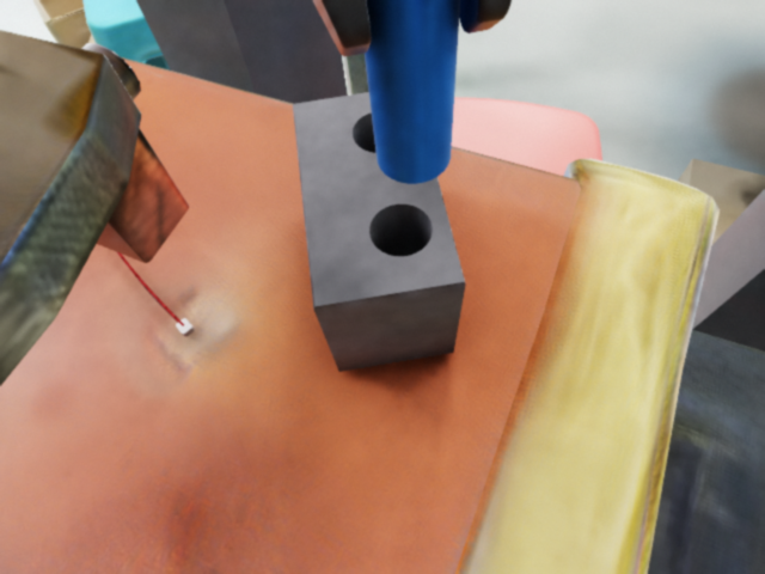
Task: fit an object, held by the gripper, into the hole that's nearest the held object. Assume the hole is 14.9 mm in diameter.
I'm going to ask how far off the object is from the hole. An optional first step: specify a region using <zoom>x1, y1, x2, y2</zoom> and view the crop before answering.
<zoom>240, 0, 660, 420</zoom>
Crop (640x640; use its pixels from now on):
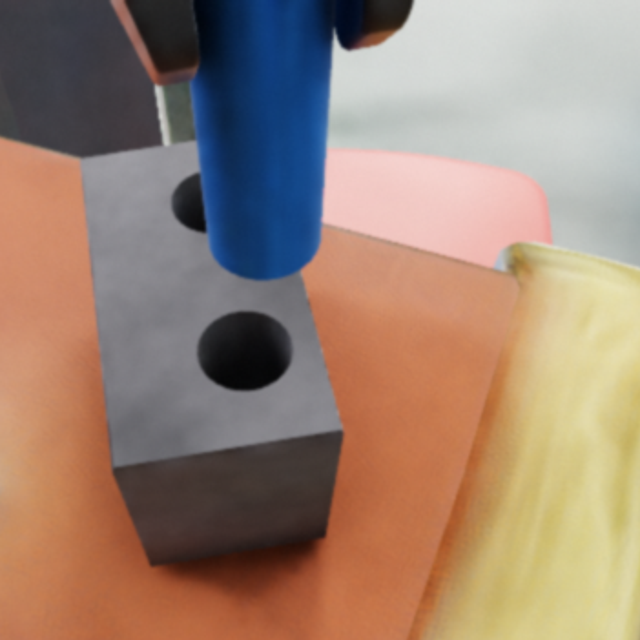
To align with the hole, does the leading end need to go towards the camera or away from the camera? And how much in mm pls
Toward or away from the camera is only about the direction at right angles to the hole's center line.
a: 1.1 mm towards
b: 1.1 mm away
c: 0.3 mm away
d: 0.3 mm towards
b
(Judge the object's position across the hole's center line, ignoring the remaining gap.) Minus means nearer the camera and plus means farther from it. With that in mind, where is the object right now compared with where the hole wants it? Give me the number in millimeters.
-1.1 mm
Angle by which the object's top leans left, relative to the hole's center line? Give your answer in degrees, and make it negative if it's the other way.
1
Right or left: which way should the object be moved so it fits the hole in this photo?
left
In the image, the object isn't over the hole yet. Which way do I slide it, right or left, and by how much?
Left, 3.2 mm
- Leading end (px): (264, 240)
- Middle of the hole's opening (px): (244, 349)
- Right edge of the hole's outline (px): (293, 348)
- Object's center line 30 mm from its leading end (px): (258, 18)
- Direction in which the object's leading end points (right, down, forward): [0.07, 0.48, 0.88]
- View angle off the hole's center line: 34°
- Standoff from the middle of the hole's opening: 26.0 mm
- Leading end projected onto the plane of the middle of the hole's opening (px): (265, 355)
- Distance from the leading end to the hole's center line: 3.4 mm
